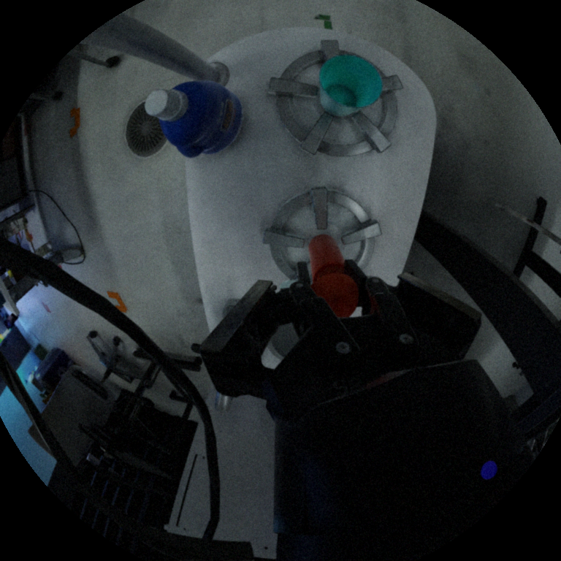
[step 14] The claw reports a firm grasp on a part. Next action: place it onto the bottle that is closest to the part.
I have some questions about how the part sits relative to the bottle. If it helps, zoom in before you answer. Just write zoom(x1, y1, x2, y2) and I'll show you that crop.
zoom(280, 210, 400, 330)
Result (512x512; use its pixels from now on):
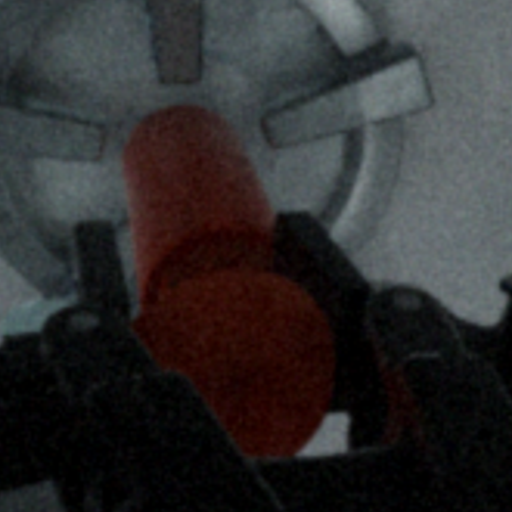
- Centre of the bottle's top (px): (228, 321)
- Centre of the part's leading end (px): (224, 362)
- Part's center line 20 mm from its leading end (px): (249, 446)
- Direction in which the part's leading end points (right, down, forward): [0.00, -0.55, 0.84]
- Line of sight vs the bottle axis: 35°
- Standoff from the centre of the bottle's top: 33.3 mm
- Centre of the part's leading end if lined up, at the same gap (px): (246, 432)
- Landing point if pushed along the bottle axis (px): (207, 257)
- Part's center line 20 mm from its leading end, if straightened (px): (236, 446)
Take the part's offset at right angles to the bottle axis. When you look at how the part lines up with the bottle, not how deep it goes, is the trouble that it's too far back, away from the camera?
No
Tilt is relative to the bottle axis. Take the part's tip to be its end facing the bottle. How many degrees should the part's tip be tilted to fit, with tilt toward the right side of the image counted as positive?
6°
